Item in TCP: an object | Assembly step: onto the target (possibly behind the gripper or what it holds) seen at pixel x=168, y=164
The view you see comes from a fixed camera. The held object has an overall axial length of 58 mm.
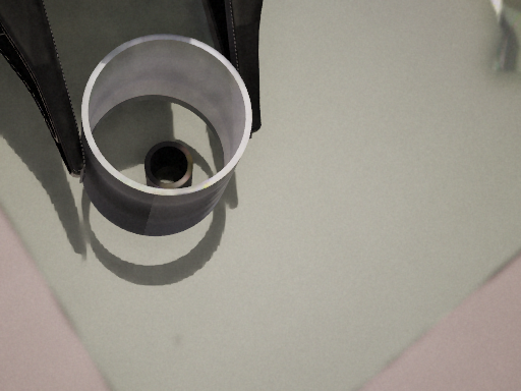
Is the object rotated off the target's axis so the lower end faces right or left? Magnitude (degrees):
left, 5°
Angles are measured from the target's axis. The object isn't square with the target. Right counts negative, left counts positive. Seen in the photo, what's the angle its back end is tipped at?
-5°
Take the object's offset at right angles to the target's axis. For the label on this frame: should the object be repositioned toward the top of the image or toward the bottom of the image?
Top
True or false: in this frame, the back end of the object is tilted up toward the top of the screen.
True
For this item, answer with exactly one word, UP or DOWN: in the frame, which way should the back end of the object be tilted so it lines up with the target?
DOWN
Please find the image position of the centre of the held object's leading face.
(154, 164)
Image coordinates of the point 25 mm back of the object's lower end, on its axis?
(159, 144)
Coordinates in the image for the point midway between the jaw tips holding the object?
(166, 151)
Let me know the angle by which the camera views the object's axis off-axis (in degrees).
17°
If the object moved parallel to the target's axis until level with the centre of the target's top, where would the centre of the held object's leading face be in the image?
(154, 166)
